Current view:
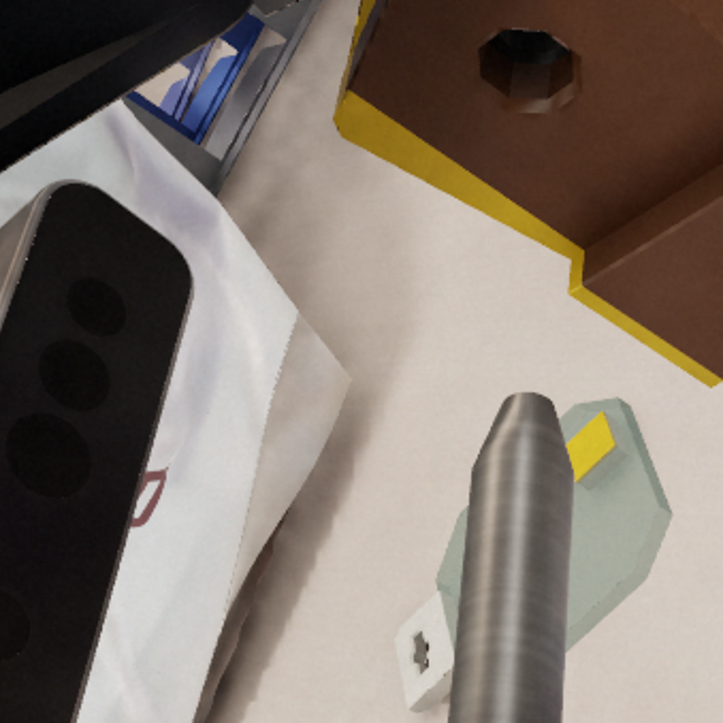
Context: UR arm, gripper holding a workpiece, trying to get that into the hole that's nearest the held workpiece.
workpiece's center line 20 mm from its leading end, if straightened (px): [501, 659]

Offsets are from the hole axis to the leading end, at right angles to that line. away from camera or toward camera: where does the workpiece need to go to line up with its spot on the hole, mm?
toward camera, 3 mm

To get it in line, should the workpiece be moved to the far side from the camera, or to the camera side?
To the camera side, 3 mm.
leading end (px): [528, 404]
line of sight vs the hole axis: 44°
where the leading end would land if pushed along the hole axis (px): [560, 105]
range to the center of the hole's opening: 14.8 cm

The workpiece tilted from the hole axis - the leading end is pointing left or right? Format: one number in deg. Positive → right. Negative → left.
-1
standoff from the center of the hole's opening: 30 mm
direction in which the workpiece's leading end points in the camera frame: [-0.02, -0.76, 0.65]
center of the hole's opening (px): [525, 71]
